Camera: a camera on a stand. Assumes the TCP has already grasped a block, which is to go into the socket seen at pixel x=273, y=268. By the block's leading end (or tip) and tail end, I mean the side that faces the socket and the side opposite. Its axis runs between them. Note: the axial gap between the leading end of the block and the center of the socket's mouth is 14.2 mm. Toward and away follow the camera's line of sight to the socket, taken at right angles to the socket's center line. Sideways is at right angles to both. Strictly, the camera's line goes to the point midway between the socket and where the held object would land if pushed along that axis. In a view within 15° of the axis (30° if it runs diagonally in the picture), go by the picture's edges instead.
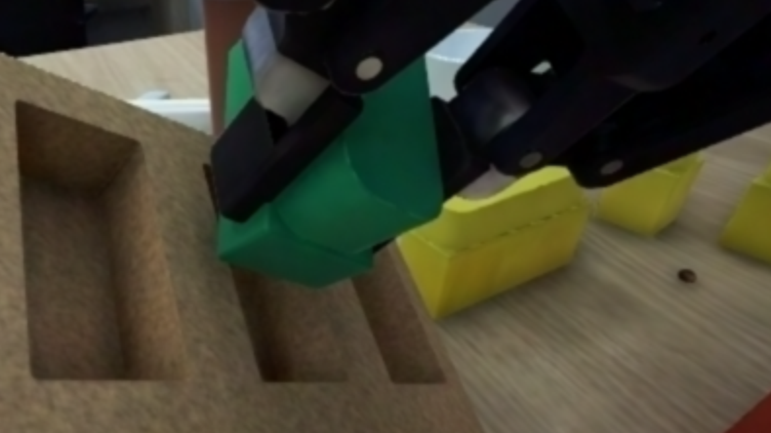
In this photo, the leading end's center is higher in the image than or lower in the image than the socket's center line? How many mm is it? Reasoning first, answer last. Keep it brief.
Leading end at (272, 166), socket at (273, 268)
Gap along the axis ≈ 14.2 mm
Pushed straight in, it lands at (238, 197)
Its miss has a component of 77.2 px toward the top of the picture
Scale that way ≈ 3.64 px/mm
Offset = 77.2 / 3.64 = 21.2 mm
Answer: 21.2 mm higher

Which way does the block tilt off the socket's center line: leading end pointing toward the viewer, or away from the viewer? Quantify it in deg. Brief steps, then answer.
If it were straight, the block would be seen about 63° from end-on
It's seen about 49° from end-on
Its tail end leans 63 - 49 = 14° toward the viewer, so its leading end points away from the viewer
Answer: 14 degrees away

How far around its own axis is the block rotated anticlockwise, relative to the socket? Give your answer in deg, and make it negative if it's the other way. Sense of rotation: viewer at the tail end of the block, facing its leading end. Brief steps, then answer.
Across its leading end, its midline runs from (222, 145) to (317, 185)
Matched to the socket, that would run from (222, 154) to (316, 177)
So it's rolled about 9° clockwise
Answer: -9

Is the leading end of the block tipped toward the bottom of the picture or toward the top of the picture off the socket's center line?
up
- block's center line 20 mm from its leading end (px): (325, 128)
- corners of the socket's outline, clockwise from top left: (200, 162), (281, 189), (350, 383), (261, 382)
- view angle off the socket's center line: 56 degrees
